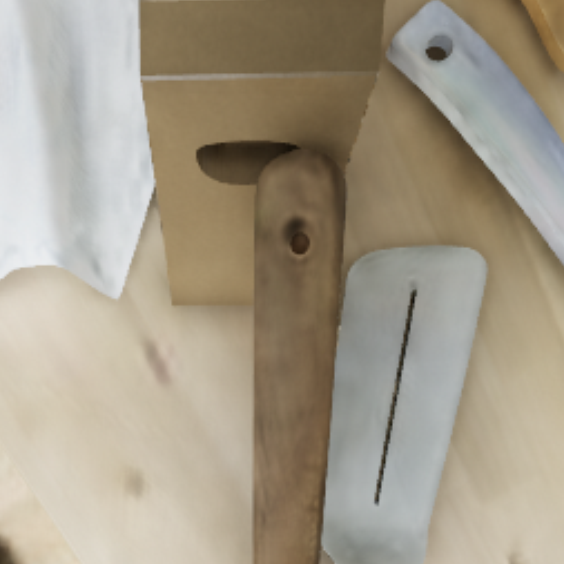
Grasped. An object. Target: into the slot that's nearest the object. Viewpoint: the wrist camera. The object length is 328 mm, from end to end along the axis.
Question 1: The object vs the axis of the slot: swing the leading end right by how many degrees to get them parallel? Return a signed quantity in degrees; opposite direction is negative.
0
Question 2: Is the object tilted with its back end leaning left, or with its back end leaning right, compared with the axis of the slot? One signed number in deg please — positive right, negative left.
0
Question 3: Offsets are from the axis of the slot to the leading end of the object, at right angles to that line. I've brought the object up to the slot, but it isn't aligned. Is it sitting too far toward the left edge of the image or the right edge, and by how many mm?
The right edge, 16 mm
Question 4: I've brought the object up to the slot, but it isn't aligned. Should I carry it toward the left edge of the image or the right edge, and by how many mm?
The left edge, 16 mm
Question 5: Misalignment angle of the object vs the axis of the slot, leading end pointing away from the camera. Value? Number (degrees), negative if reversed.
1
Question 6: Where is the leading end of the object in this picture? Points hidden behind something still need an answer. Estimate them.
[300, 165]
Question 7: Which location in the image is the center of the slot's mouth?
[247, 164]
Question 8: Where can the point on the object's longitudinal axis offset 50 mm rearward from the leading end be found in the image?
[293, 347]
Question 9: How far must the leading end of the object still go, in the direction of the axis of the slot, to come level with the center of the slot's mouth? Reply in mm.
2 mm
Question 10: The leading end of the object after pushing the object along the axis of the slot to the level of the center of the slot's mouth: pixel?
[300, 156]
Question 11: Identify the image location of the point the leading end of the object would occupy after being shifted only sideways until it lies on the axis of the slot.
[247, 172]
